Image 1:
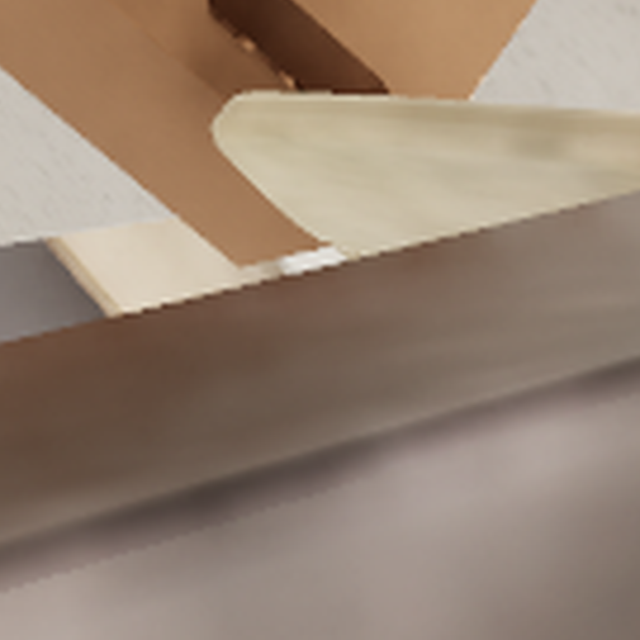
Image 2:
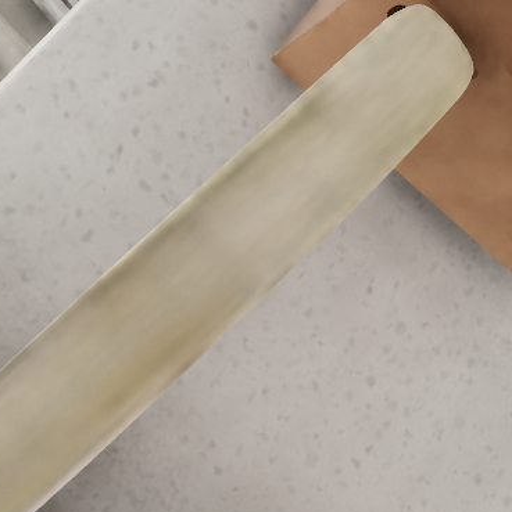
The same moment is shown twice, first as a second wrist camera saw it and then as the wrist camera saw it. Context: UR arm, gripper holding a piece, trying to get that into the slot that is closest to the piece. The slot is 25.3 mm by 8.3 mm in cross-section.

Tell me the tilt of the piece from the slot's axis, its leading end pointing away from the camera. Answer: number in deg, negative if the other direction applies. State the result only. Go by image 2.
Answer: +8
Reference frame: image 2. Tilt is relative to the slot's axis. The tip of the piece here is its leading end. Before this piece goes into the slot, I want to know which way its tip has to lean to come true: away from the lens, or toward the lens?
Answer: Toward the lens
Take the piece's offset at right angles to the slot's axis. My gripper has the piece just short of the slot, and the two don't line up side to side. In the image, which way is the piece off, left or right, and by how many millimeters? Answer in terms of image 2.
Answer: Right, 1.4 mm
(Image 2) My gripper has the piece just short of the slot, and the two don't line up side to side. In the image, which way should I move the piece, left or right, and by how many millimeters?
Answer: Left, 1.4 mm
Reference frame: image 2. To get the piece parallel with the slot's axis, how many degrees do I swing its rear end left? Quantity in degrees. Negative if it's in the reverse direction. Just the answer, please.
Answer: -7
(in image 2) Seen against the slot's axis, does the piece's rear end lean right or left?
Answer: left
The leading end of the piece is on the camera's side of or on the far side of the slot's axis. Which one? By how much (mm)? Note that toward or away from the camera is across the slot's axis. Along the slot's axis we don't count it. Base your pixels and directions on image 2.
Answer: camera's side, 16.5 mm
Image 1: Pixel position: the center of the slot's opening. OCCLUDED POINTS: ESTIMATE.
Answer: (301, 50)
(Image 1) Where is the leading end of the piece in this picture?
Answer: (266, 169)
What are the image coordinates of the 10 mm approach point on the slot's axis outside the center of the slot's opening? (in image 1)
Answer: (340, 35)
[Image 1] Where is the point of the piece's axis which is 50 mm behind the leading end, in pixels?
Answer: (521, 195)
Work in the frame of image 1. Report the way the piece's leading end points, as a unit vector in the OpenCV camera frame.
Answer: [-0.58, -0.04, 0.81]
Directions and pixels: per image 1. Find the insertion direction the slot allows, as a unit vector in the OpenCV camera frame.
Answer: [-0.53, 0.14, 0.84]
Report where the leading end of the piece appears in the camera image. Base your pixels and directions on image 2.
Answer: (448, 33)
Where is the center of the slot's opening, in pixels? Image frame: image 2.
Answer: (432, 44)
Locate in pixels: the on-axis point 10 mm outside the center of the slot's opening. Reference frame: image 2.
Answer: (407, 76)
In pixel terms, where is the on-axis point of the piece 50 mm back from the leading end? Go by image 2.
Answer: (293, 182)
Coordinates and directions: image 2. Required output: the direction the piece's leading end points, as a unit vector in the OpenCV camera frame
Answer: [0.72, -0.66, 0.23]
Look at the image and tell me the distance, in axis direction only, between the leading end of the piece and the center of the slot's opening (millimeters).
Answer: 6.3 mm
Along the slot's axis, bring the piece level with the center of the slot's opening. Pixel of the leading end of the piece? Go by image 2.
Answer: (465, 11)
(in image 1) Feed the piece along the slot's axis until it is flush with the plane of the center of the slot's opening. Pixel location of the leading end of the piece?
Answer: (242, 176)
